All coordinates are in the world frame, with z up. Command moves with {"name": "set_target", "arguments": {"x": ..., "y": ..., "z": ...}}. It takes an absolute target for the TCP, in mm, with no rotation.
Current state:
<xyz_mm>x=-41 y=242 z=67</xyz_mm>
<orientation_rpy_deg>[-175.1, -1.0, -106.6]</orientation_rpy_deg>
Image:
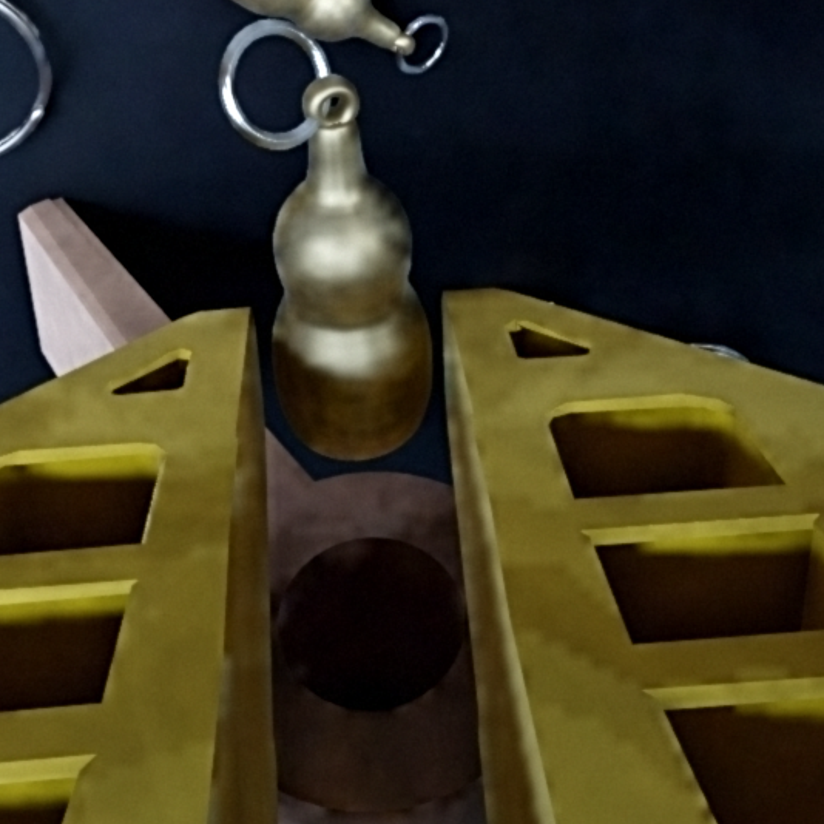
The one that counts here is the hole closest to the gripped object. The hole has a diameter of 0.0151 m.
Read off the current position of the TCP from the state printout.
x=-41 y=242 z=67
